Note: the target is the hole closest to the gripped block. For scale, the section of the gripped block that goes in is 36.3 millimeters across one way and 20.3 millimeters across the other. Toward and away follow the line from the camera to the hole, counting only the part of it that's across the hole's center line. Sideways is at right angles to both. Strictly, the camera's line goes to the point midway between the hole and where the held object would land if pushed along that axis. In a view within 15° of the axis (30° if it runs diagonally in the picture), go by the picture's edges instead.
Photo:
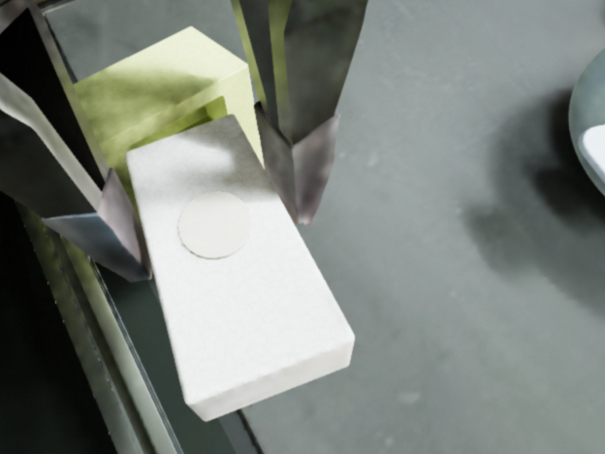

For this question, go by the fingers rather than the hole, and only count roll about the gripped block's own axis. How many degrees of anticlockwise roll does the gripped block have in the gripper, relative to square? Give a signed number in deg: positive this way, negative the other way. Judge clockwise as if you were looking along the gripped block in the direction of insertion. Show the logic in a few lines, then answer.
Across its leading end, its midline runs from [133, 170] to [237, 132]
Square in the fingers, that would run from [133, 171] to [237, 131]
So it's rolled about 2° clockwise
Answer: -2
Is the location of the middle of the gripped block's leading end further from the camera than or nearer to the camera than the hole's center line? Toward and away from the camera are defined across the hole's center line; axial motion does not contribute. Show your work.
Leading end at [185, 151], hole at [183, 143]
Gap along the axis ≈ 6.0 mm
Pushed straight in, it lands at [176, 141]
Its miss has a component of 5.5 px nearer to the camera
Scale that way ≈ 2.09 px/mm
Offset = 5.5 / 2.09 = 2.6 mm
Answer: nearer
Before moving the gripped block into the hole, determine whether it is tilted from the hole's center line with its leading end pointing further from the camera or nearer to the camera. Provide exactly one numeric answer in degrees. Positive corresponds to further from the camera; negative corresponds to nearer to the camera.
-1
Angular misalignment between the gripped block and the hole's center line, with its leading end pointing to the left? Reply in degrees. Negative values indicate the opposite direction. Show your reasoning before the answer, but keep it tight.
Leading end at [185, 151]
50 mm back along its center line: [241, 296]
If it were straight, that would be at [285, 264]
The difference has a component of 54.7 px to the left
At about 4.14 px/mm, that's 54.7 / 4.14 = 13.2 mm
Its rear end leans asin(13.2 / 50) = 15° that way, so its leading end points to the right
Answer: -15
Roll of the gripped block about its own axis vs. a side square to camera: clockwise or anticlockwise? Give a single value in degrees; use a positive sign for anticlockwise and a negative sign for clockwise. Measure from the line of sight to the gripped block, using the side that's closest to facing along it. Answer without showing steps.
-2
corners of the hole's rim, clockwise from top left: [125, 148], [223, 94], [233, 139], [144, 190]
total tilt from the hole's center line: 15 degrees
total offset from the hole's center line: 2.9 mm
